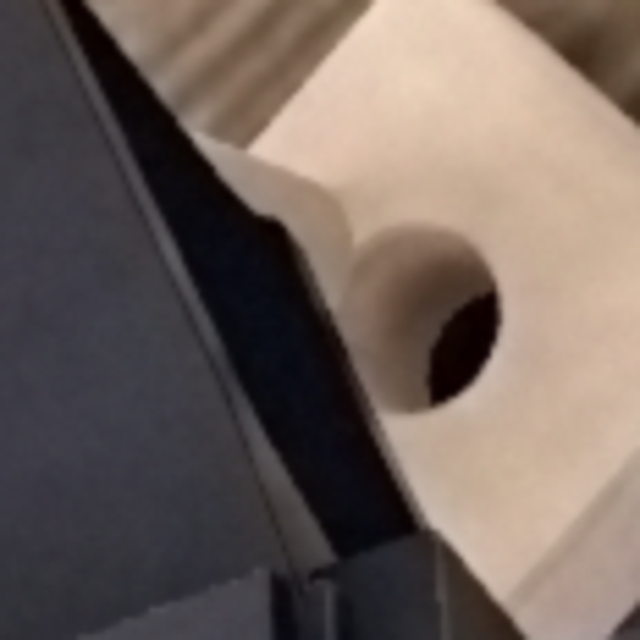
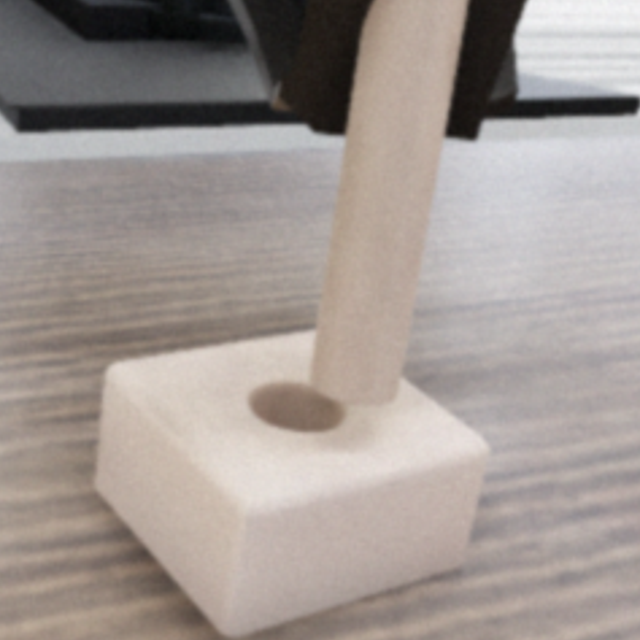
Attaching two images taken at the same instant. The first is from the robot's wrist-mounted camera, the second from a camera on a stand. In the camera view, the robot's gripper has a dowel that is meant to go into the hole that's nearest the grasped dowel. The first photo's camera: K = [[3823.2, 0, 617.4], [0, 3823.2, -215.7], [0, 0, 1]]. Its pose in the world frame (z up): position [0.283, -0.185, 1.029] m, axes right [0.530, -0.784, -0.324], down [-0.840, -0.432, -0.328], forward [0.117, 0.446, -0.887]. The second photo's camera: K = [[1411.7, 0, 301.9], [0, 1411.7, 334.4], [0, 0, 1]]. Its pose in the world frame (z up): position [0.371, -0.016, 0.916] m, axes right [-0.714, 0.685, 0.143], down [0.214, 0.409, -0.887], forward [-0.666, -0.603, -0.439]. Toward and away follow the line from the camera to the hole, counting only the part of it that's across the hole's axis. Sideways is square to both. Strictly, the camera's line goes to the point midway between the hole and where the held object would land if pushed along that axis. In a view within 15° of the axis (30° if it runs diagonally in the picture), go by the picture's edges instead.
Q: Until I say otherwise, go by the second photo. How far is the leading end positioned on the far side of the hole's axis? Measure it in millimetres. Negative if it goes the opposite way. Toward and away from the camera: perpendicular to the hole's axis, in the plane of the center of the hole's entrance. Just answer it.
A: -3.2
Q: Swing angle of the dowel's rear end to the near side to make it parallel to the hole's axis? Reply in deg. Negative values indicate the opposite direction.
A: 5
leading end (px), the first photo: [275, 258]
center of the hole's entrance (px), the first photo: [407, 317]
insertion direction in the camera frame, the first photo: [0.32, 0.33, 0.89]
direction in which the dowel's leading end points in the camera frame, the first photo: [0.31, 0.25, 0.92]
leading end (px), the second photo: [353, 387]
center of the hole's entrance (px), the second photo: [297, 403]
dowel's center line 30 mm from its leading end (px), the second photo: [406, 87]
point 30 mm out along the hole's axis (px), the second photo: [343, 123]
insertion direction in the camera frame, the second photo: [-0.14, 0.89, 0.44]
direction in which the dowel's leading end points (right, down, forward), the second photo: [-0.15, 0.92, 0.36]
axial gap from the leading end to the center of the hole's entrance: 4.6 mm
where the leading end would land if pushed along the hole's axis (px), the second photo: [345, 427]
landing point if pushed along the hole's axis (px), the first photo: [311, 277]
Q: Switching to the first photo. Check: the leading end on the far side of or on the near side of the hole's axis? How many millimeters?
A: far side, 6.1 mm
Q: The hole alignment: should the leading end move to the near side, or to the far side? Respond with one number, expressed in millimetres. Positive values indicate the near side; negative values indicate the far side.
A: 6.1
